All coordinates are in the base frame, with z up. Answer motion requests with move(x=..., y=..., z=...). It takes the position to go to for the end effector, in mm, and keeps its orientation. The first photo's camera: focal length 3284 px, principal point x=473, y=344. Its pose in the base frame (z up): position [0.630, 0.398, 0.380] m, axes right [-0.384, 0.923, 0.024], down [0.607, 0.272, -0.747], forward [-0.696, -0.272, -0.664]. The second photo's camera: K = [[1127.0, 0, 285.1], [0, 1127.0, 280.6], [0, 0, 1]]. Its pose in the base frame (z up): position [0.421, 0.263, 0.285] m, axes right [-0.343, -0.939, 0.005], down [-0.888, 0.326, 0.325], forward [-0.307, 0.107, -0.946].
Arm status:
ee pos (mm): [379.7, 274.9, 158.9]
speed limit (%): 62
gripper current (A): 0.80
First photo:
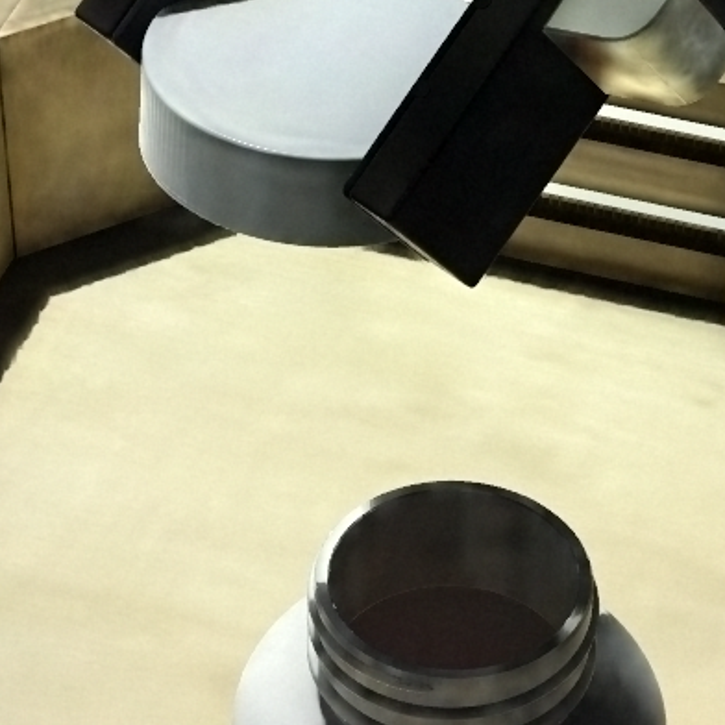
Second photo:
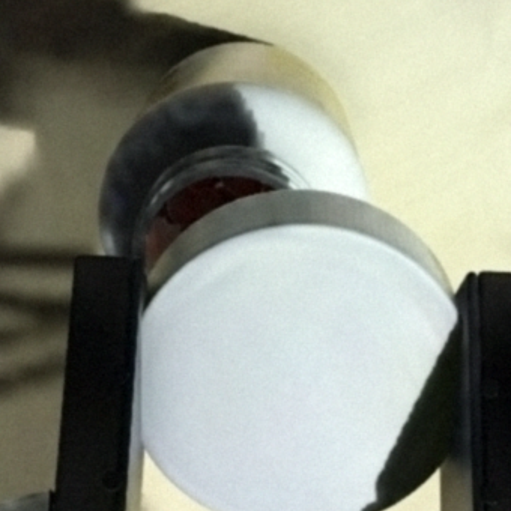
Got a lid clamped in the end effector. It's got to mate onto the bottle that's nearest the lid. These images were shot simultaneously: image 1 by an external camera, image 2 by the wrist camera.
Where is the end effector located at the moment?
[379.7, 274.9, 158.9]
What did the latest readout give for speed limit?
62%
